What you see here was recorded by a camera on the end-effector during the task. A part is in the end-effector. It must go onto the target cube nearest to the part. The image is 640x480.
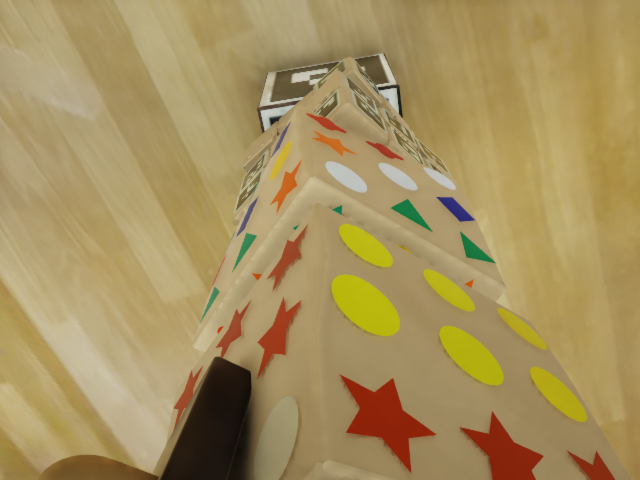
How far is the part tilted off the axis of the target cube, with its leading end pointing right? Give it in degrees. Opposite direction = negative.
-3
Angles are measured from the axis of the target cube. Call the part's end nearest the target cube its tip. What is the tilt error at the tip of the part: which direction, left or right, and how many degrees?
Left, 3°
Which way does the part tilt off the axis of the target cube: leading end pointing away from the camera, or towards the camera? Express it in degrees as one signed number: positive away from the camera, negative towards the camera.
-3
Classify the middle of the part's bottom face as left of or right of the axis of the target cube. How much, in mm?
Right, 0.9 mm
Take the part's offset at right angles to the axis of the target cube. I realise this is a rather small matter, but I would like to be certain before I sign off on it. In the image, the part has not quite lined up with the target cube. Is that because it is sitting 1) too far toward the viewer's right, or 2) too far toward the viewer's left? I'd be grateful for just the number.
1
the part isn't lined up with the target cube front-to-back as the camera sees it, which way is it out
forward, toward the camera
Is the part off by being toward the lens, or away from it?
Toward the lens, 5.4 mm.
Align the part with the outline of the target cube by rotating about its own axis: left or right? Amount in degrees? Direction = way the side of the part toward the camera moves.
Left, 1°
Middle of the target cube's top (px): (345, 322)
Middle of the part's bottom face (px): (352, 355)
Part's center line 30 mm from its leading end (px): (371, 474)
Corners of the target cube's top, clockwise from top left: (308, 175), (509, 292), (374, 436), (189, 350)
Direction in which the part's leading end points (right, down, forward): [-0.07, -0.53, 0.85]
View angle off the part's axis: 43°
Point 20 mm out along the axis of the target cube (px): (349, 377)
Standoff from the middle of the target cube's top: 18.9 mm
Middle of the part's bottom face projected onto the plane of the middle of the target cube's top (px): (347, 303)
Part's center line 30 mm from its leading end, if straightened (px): (361, 468)
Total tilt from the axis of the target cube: 4°
